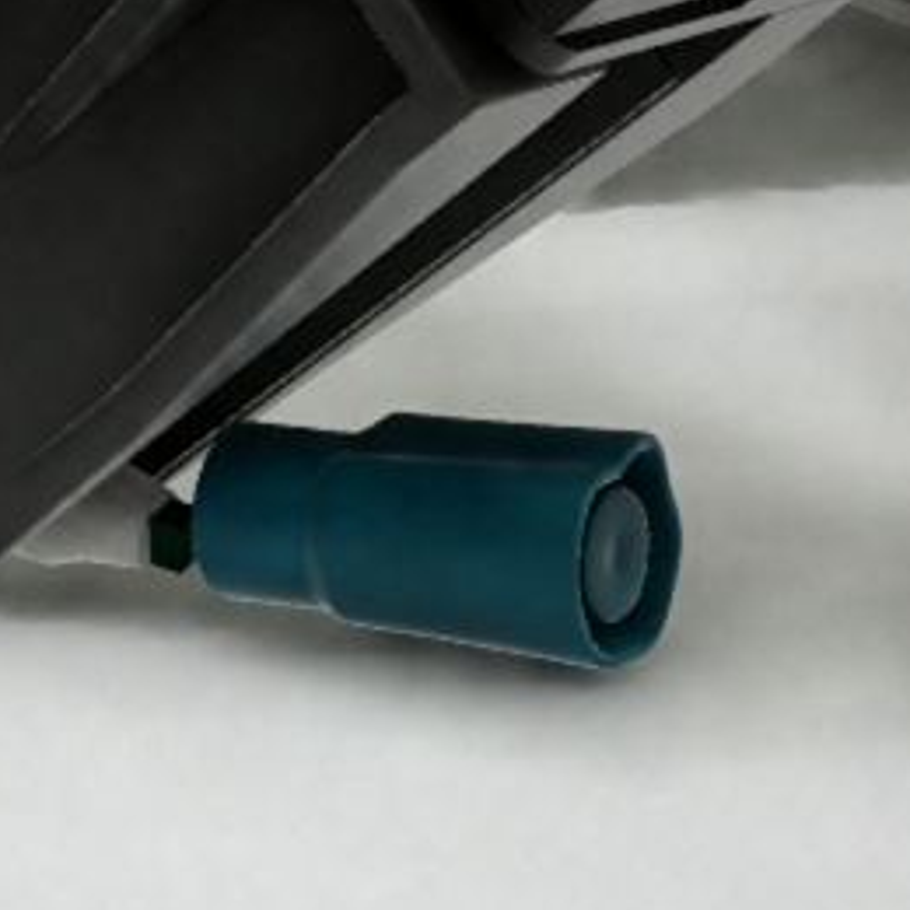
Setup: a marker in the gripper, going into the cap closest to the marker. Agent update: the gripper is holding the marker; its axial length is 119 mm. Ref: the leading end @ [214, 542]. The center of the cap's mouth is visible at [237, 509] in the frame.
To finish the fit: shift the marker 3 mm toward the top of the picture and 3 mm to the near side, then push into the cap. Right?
No. Tilt the marker's tail end 11 degrees toward the bottom of the picture and 3 degrees to the far side, pivoting on its leading end. Then make that move, and guide it straight in.
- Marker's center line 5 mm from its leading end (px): [162, 523]
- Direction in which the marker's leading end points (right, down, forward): [0.85, 0.27, -0.45]
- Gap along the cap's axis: 4 mm
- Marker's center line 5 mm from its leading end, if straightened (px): [161, 535]
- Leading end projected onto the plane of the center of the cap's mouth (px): [252, 547]
